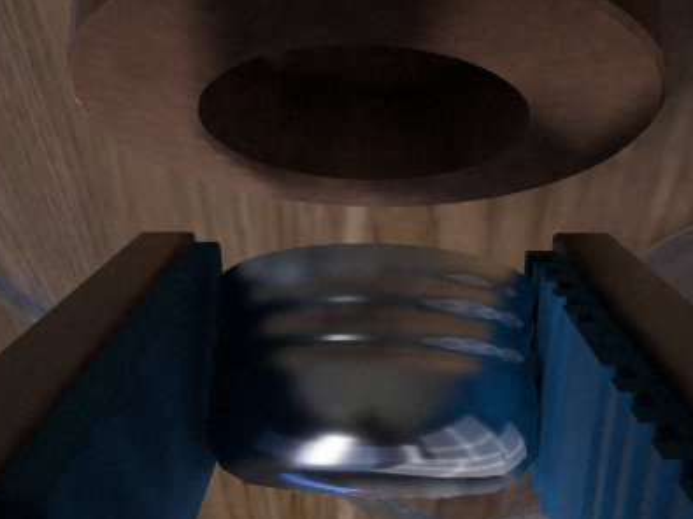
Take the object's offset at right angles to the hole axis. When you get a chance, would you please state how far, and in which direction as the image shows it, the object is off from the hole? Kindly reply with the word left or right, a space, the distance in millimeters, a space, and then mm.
right 2 mm

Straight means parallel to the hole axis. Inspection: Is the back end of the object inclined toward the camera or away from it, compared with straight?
The back end is inclined 6° toward the camera.

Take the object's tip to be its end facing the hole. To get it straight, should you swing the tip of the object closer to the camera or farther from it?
closer

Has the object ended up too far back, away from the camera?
Yes

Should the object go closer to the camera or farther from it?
Closer

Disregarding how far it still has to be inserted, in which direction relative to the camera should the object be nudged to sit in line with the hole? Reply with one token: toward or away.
toward
